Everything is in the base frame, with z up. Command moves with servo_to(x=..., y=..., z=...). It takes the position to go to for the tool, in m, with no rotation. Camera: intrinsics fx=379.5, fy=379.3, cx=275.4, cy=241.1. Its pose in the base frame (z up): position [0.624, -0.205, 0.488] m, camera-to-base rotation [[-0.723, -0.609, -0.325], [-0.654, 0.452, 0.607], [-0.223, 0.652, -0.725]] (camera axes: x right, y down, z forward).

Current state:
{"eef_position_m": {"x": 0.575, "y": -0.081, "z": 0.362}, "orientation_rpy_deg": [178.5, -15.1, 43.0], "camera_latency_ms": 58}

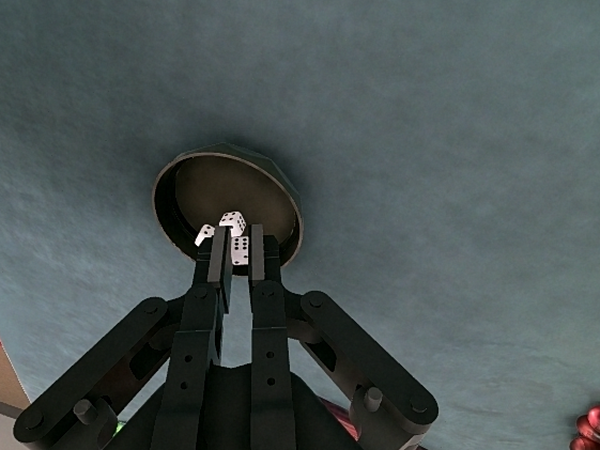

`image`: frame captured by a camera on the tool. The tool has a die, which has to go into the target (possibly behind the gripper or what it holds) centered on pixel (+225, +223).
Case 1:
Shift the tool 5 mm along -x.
servo_to(x=0.570, y=-0.081, z=0.362)

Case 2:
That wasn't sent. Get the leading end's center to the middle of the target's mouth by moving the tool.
servo_to(x=0.585, y=-0.074, z=0.352)

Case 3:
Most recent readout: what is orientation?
[178.5, -15.1, 43.0]
